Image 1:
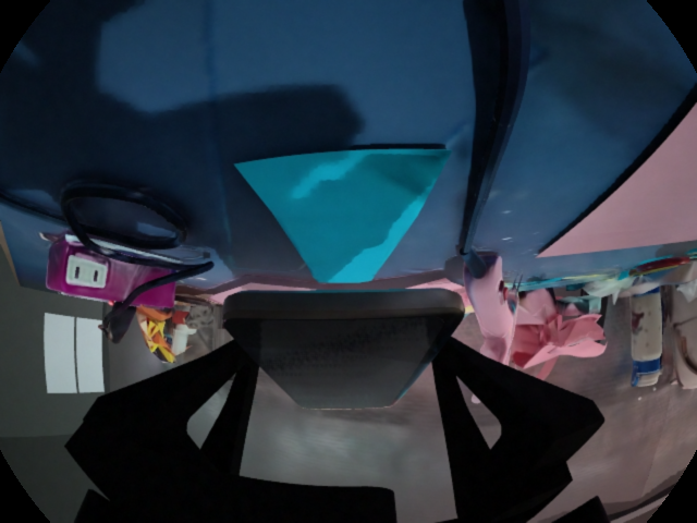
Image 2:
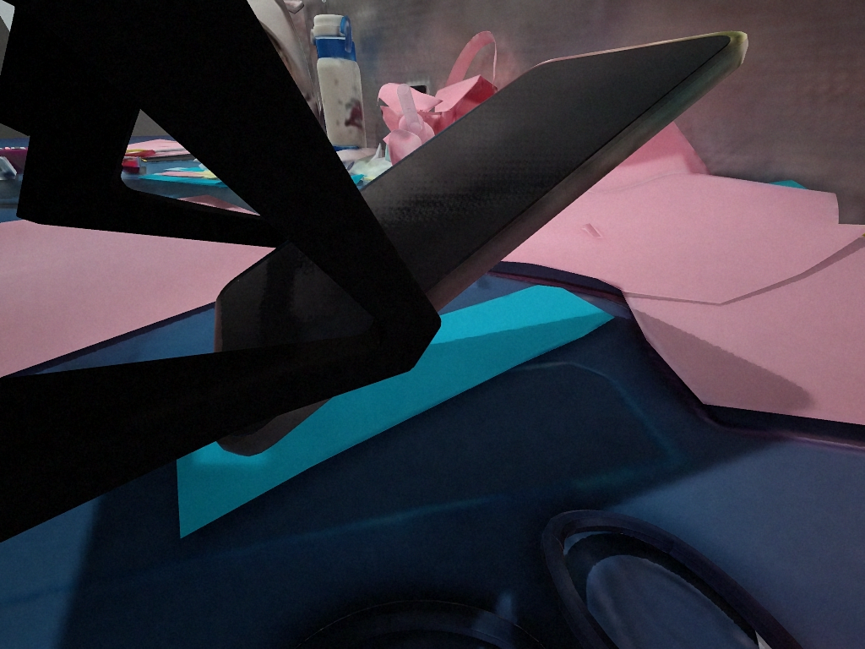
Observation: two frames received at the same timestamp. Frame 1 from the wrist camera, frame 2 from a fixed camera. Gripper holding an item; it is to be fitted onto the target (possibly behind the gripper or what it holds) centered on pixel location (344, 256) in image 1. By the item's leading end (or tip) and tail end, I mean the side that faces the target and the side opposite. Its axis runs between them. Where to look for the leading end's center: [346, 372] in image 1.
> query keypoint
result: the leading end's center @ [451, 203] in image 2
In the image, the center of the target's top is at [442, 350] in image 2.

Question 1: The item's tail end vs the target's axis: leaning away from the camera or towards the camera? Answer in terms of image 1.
Towards

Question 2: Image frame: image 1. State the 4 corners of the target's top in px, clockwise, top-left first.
[230, 157], [455, 154], [374, 282], [316, 283]

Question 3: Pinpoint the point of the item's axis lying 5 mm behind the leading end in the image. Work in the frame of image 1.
[346, 380]

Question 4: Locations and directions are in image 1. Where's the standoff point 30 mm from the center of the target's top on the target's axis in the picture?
[345, 308]

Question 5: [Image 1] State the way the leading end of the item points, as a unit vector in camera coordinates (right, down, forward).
[-0.02, -0.77, 0.64]

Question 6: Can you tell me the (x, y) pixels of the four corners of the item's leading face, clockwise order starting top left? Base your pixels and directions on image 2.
[231, 306], [542, 82], [753, 60], [246, 473]

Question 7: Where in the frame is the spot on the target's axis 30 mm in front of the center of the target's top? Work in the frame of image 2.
[446, 295]

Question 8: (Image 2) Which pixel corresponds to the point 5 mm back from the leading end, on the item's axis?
[446, 189]

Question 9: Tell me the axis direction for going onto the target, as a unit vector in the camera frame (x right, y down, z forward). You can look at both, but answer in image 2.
[-0.02, 0.81, 0.58]

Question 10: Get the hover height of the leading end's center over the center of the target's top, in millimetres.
66

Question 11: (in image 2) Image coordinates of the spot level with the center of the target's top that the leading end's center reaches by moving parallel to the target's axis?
[442, 350]

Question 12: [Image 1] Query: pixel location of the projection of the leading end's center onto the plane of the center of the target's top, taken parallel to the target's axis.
[344, 256]
